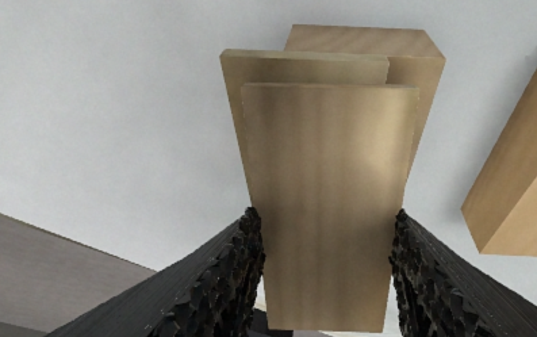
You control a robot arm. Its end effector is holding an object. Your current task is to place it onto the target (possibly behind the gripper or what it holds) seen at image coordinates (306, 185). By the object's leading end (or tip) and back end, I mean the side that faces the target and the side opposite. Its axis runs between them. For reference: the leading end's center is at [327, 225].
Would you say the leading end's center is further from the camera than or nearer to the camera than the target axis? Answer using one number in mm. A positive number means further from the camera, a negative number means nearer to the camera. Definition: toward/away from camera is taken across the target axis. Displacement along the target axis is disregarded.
3.4
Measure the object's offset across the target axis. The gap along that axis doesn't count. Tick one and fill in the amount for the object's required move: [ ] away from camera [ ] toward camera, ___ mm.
Toward camera, 3.4 mm
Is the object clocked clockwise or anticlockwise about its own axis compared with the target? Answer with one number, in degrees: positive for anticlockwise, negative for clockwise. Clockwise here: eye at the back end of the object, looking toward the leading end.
2
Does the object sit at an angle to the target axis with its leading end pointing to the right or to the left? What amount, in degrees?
right, 1°
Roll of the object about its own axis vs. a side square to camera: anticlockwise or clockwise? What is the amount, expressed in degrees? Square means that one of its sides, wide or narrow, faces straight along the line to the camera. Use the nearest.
anticlockwise, 1°
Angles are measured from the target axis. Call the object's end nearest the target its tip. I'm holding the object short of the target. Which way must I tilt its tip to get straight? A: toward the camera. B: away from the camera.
A
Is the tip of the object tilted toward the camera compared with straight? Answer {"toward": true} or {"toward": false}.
{"toward": false}
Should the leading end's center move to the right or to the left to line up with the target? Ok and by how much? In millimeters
left, 8.8 mm
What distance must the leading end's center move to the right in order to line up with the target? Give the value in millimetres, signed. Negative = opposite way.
-8.8
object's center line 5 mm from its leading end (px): [327, 235]
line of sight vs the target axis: 46°
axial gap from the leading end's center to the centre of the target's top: 15.9 mm
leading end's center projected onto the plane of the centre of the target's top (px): [328, 192]
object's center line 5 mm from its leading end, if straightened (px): [327, 237]
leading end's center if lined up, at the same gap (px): [302, 218]
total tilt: 16°
